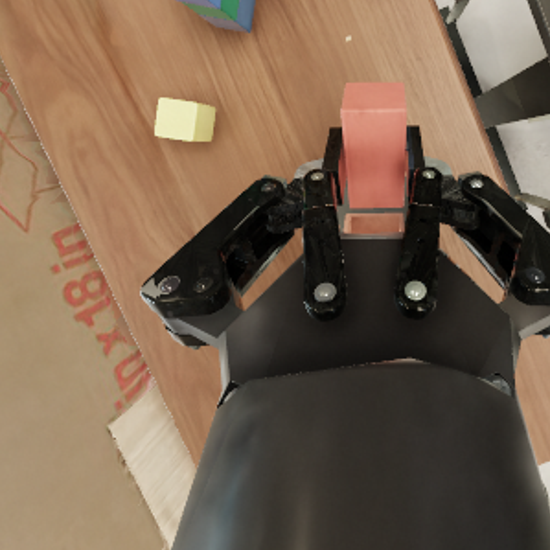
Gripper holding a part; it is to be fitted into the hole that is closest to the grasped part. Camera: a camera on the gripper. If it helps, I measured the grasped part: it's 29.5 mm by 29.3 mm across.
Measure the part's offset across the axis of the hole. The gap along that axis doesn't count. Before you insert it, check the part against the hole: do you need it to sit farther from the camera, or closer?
Closer

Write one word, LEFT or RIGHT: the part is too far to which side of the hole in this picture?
RIGHT
